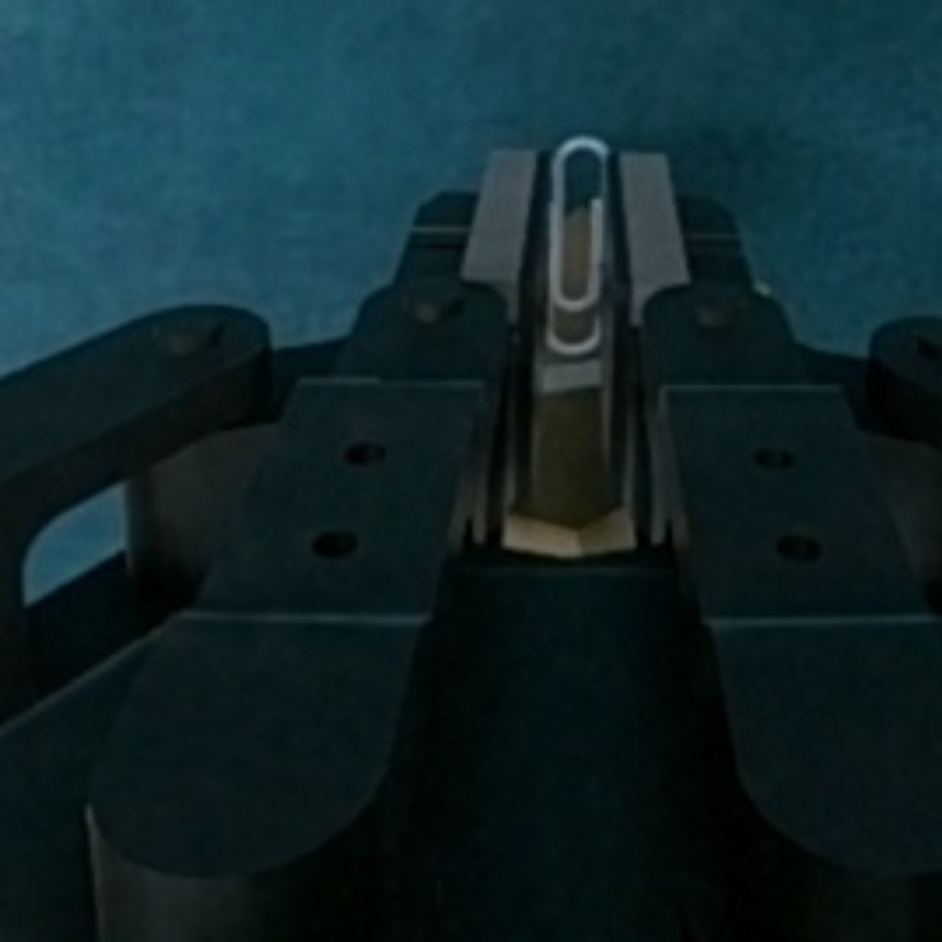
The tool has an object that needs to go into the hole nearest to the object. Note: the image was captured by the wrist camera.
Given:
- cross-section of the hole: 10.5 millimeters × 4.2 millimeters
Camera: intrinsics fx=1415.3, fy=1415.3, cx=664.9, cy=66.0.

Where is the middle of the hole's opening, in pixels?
[579, 374]
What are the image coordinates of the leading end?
[573, 353]
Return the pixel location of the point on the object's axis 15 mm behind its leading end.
[576, 241]
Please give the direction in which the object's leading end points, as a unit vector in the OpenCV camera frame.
[-0.05, 0.93, 0.37]
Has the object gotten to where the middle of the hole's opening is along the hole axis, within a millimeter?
yes
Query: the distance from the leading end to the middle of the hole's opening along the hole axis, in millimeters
0.8 mm
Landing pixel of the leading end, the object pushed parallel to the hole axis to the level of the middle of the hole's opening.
[574, 359]
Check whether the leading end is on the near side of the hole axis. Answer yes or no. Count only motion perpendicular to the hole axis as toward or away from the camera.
no
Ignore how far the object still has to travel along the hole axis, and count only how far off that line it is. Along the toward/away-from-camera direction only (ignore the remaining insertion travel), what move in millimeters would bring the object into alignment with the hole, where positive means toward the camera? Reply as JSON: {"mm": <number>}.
{"mm": 3.3}
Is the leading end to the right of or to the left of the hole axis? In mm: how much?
left, 0.2 mm
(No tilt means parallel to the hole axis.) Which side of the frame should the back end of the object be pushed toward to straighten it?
Left
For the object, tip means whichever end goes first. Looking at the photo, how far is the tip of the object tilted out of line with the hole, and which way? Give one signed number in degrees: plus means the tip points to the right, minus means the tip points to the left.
-11°
